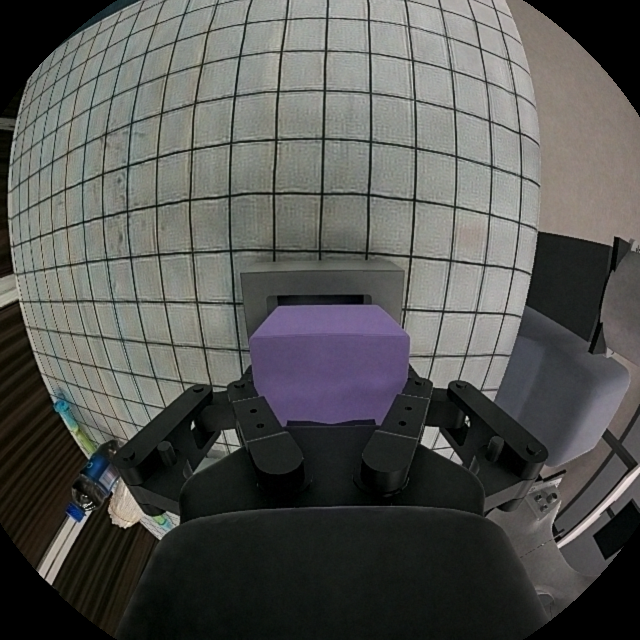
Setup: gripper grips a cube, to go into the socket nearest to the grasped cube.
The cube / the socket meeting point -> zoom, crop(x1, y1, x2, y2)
crop(200, 220, 450, 470)
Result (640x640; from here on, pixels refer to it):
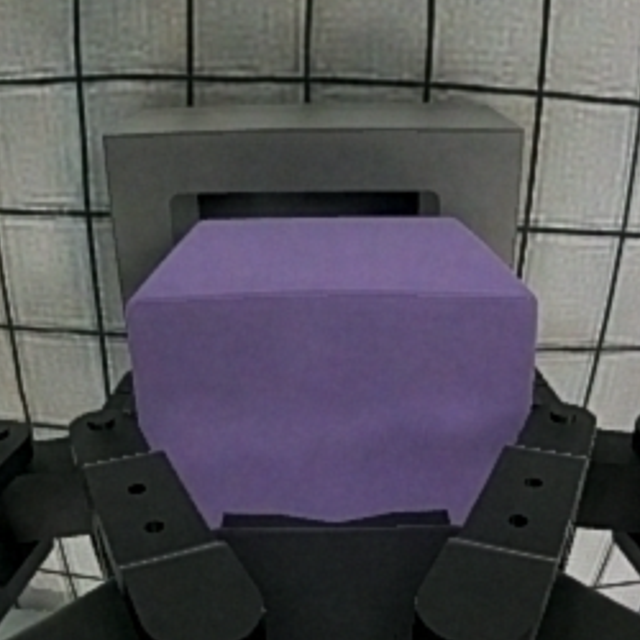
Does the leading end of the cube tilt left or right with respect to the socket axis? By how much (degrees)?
0°
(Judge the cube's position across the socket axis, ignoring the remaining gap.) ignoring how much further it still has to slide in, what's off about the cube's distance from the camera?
it's too far
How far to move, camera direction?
5.5 mm toward the camera.
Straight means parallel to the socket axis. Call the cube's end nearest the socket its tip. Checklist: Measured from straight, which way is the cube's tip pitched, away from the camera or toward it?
The tip is pitched 7° away from the camera.
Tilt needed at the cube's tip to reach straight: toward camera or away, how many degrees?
Toward, 7°
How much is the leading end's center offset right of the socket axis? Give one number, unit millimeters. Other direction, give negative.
6.8
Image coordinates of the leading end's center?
[331, 340]
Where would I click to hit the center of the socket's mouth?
[306, 313]
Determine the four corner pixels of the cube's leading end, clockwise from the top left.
[195, 218], [462, 214], [450, 445], [213, 448]
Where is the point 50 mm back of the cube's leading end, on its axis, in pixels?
[333, 429]
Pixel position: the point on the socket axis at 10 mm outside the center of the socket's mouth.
[305, 330]
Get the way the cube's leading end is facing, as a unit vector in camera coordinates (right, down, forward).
[0.02, -0.24, 0.97]
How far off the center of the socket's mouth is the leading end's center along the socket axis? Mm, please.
5.1 mm
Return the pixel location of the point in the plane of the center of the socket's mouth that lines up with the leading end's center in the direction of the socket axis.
[330, 331]
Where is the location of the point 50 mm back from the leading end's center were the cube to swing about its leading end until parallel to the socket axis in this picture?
[333, 454]
